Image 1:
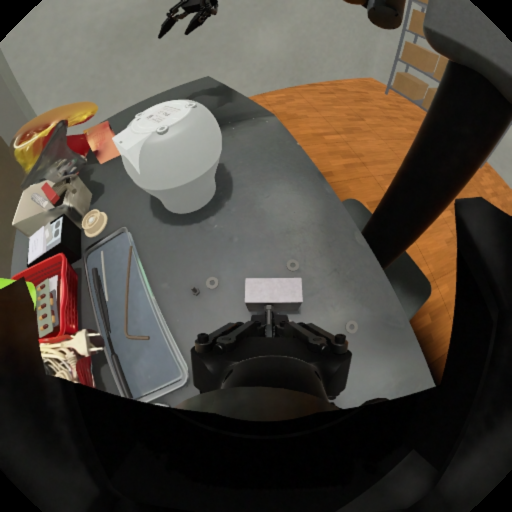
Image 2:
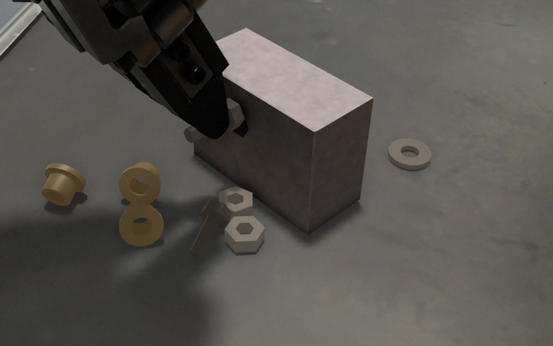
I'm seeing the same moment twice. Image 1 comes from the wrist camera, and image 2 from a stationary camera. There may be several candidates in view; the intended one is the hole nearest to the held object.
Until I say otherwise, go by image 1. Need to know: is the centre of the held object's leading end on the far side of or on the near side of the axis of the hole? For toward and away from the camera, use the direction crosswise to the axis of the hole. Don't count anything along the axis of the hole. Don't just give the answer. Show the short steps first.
Image 1: leading end at (268, 306), hole at (268, 306)
Image 2: leading end at (234, 112), hole at (237, 122)
Let g be the gap along the axis, d the offset away from image 1's camera, and s the offset to the right in image 1
s ≈ 0.0 mm
In image 1 it looks 0.1 mm out along the axis: 0.97 g + 0.24 d = 0.1
In image 2 it looks -3.3 mm across the axis (down is positive): 0.71 d + 0.71 s = -3.3
Solving: g = 1.3 mm, d = -4.6 mm
Answer: near side
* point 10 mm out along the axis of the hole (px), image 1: (268, 315)
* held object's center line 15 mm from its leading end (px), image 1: (268, 320)
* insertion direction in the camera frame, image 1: [0.02, -0.90, 0.44]
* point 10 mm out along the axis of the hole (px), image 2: (214, 134)
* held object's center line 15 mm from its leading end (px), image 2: (198, 130)
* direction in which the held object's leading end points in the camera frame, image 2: [0.72, -0.43, 0.55]
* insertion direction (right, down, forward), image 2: [0.71, -0.43, 0.55]
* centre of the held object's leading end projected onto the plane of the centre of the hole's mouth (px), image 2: (237, 110)
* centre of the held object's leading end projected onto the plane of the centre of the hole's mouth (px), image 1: (268, 305)
